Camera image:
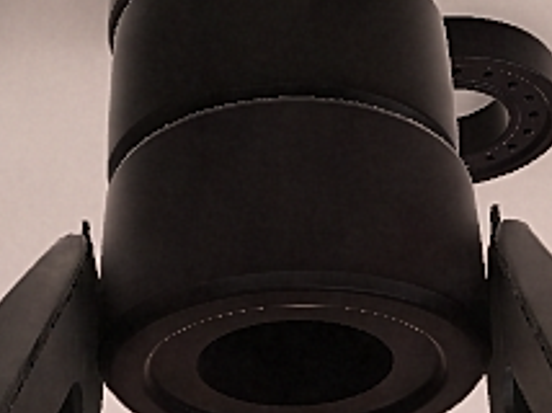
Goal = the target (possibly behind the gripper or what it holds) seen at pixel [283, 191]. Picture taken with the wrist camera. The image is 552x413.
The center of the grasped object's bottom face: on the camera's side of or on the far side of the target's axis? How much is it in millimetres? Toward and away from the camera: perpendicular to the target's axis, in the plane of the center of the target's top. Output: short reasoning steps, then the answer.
Leading end at (289, 200), target at (283, 191)
Gap along the axis ≈ 3.4 mm
Pushed straight on, it lands at (289, 176)
Its miss has a component of 15.0 px towards the camera
Scale that way ≈ 4.06 px/mm
Offset = 15.0 / 4.06 = 3.7 mm
Answer: camera's side, 3.7 mm

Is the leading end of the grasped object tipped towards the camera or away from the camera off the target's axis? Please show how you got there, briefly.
If it were straight, the grasped object would be seen about 60° from end-on
It's seen about 58° from end-on
Its back end leans 60 - 58 = 2° towards the camera, so its leading end points away from the camera
Answer: away
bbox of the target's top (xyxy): [112, 94, 457, 270]
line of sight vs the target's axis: 60 deg
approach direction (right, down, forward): [-0.02, -0.80, 0.60]
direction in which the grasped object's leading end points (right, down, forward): [-0.02, -0.78, 0.62]
